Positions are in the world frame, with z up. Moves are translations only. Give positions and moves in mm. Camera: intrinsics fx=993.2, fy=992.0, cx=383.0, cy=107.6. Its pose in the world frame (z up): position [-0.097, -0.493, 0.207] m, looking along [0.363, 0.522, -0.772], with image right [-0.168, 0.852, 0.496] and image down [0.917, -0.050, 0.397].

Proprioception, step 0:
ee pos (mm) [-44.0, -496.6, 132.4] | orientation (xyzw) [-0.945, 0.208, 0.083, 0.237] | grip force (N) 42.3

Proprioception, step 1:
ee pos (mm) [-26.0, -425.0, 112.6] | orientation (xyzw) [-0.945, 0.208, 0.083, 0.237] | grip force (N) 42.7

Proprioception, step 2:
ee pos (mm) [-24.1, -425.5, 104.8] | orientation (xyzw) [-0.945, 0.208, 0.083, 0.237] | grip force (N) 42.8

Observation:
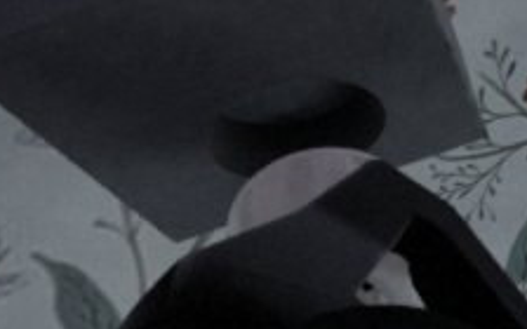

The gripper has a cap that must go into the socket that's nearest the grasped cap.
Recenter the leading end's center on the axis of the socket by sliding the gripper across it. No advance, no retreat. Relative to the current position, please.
[3.8, 0.9, -2.2]
